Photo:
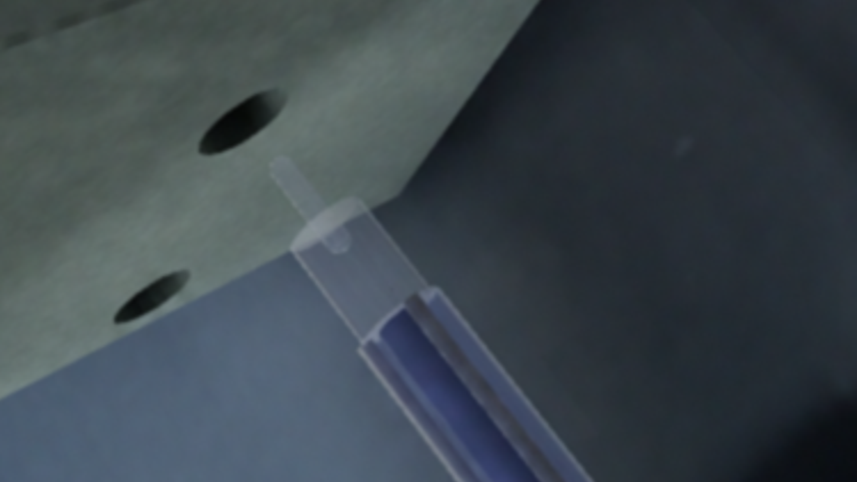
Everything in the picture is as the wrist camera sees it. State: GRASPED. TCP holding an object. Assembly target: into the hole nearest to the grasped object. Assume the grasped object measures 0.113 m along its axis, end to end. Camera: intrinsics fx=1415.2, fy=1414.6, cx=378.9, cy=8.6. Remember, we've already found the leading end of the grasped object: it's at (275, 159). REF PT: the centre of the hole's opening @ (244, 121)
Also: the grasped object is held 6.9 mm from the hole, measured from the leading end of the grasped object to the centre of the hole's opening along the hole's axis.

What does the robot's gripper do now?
Tilt the object's rear end 2.9° to the left, pivoting on its leading end. Move the object 6.4 mm away from the viewer. Then guide it straight in.

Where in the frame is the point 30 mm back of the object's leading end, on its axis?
(482, 426)

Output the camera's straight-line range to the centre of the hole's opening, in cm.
13.9 cm

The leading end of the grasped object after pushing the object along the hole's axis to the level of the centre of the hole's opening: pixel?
(234, 101)

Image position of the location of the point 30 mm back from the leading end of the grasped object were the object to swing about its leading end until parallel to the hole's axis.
(468, 438)
